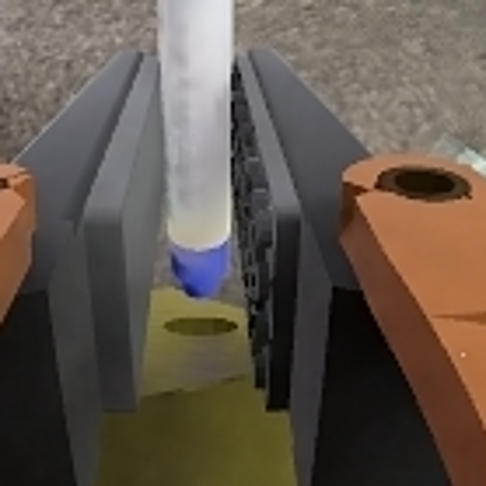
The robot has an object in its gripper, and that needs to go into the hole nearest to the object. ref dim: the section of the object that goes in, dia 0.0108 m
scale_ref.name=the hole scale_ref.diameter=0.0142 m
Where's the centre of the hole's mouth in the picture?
[200, 325]
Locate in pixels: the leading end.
[200, 287]
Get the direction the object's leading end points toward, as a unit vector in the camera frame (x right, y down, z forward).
[0.03, 0.85, 0.53]
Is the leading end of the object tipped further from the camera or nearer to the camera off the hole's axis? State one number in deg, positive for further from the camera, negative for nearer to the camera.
30
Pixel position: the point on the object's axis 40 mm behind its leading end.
[196, 92]
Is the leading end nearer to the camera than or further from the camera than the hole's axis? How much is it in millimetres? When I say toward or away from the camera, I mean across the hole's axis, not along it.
Hard to tell from this view: somewhere between 3.0 mm nearer and 8.0 mm further. I'd look again from closer, or from another side.
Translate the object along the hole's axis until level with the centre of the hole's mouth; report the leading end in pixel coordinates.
[200, 325]
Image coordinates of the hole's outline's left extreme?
[162, 325]
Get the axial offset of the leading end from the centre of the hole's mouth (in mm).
7.4 mm
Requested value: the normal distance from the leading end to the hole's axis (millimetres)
0.1 mm
